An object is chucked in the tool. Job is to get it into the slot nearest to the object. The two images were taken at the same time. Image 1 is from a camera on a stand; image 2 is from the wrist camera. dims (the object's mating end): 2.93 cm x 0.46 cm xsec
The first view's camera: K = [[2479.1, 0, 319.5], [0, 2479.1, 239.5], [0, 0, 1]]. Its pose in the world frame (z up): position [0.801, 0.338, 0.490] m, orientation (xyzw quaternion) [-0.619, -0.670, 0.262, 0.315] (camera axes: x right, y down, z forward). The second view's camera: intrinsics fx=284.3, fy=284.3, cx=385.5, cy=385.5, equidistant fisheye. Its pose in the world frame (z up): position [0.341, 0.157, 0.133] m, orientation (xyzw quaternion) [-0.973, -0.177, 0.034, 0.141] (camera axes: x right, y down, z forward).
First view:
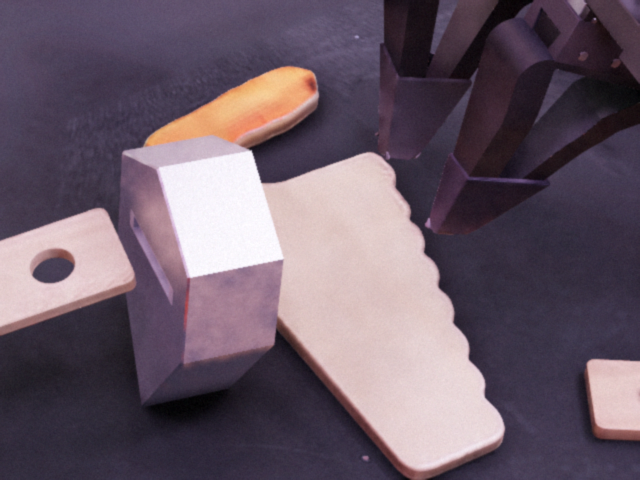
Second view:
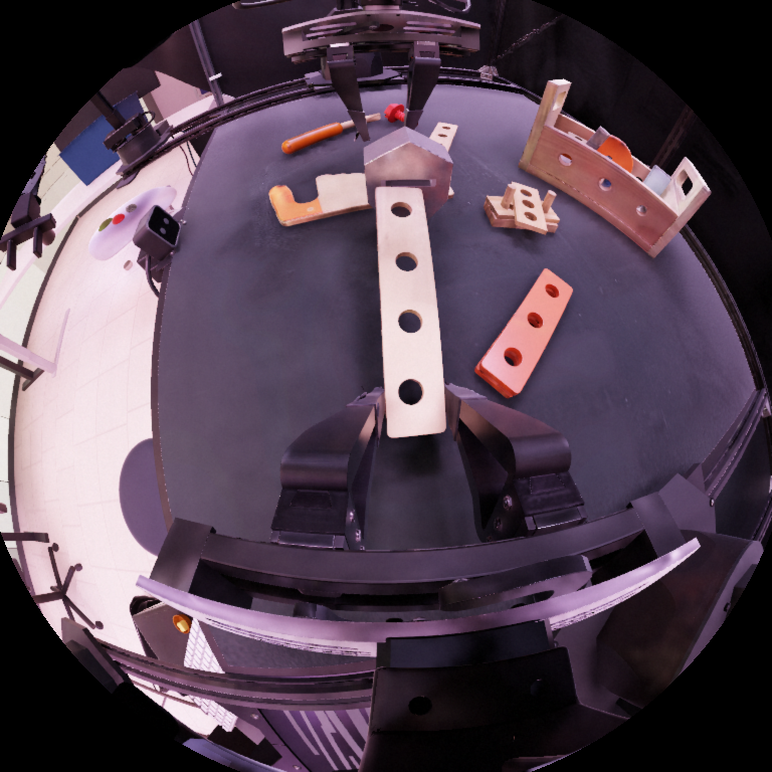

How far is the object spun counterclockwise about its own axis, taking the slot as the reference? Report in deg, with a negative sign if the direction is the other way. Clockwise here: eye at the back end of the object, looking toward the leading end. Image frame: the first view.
-5
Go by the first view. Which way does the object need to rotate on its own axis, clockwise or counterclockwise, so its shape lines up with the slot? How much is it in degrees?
Counterclockwise, 5 deg
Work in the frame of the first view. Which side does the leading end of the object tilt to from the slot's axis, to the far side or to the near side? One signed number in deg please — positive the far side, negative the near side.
-9
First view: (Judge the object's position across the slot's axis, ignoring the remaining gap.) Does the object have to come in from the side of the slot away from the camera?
Yes
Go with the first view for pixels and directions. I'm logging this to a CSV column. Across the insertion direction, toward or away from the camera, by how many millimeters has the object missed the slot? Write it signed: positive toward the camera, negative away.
-6.0
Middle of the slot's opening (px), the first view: (151, 256)
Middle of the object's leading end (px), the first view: (121, 246)
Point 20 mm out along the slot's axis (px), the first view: (82, 270)
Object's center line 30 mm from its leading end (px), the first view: (19, 281)
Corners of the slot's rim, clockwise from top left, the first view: (134, 215), (169, 284), (168, 298), (133, 229)
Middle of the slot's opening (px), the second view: (408, 182)
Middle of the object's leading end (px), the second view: (398, 189)
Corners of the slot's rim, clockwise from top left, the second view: (385, 180), (432, 179), (431, 185), (385, 186)
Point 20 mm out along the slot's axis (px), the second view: (412, 199)
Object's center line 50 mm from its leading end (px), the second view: (404, 251)
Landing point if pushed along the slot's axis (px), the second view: (397, 184)
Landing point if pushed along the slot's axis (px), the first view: (142, 242)
